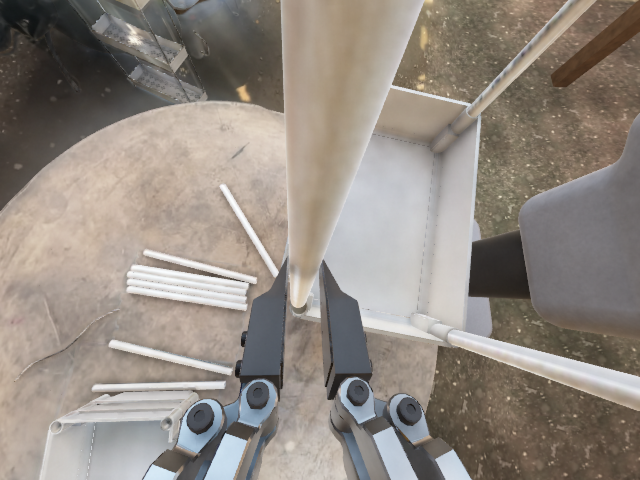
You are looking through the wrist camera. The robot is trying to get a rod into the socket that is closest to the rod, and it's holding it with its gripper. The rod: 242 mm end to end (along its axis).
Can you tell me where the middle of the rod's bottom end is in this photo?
[298, 299]
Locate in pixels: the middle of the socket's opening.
[299, 307]
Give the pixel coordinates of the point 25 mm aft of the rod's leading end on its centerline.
[299, 295]
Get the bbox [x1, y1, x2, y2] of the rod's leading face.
[290, 291, 306, 307]
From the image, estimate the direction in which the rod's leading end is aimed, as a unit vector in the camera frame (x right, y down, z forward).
[-0.10, 0.36, 0.93]
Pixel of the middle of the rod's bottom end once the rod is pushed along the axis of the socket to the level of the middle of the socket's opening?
[298, 299]
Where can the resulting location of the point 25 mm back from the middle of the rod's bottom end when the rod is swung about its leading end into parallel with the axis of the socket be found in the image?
[298, 300]
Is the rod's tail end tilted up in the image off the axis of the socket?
Yes
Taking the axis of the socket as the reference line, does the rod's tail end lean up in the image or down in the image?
Up
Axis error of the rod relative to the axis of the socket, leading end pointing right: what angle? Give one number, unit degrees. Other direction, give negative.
-1
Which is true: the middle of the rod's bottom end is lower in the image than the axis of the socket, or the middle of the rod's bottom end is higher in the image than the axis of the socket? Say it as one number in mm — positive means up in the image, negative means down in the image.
+7.5
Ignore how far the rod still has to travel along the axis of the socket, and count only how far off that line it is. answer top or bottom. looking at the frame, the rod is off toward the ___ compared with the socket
top
